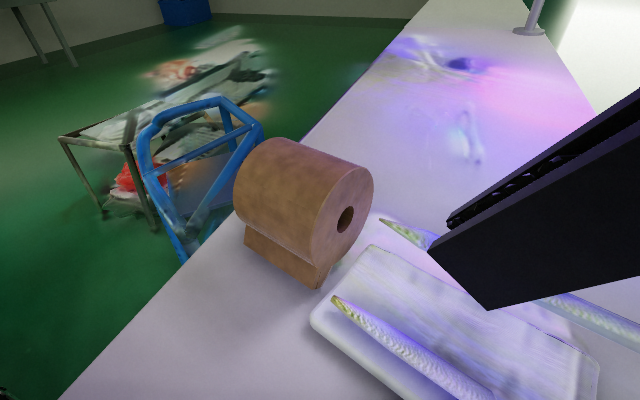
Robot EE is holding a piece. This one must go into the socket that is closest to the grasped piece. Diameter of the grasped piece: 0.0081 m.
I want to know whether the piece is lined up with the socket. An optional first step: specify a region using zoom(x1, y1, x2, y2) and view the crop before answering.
zoom(300, 100, 450, 250)
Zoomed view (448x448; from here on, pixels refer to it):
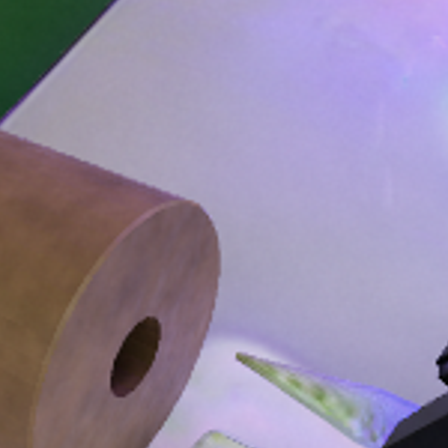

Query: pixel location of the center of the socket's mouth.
[136, 357]

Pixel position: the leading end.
[236, 355]

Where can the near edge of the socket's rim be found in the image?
[118, 350]

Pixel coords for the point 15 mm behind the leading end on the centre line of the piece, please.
[332, 399]

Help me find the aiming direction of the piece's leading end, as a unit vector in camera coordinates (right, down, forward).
[-0.79, -0.38, 0.47]

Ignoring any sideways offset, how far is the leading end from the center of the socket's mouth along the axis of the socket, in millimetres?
13 mm

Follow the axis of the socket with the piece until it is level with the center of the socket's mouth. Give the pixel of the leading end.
[161, 320]

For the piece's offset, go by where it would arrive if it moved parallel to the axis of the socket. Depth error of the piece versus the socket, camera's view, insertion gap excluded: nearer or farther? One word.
farther

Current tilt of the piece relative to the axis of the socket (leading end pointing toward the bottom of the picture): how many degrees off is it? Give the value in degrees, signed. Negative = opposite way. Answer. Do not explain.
0

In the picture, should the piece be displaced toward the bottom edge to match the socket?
Yes

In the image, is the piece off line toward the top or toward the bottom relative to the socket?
Toward the top
